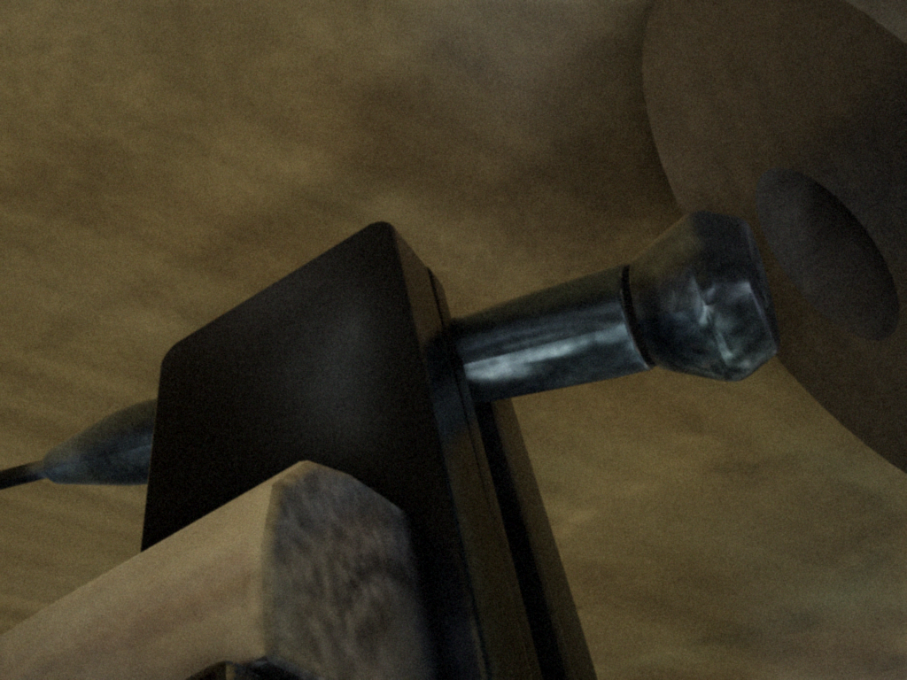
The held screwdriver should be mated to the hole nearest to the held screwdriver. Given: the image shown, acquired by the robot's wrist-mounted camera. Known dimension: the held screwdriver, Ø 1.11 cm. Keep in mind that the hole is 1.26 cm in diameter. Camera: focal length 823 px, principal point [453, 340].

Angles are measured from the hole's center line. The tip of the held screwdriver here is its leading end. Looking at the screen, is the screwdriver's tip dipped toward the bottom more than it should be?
Yes
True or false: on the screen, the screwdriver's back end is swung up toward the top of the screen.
True
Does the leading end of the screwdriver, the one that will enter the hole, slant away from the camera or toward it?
toward
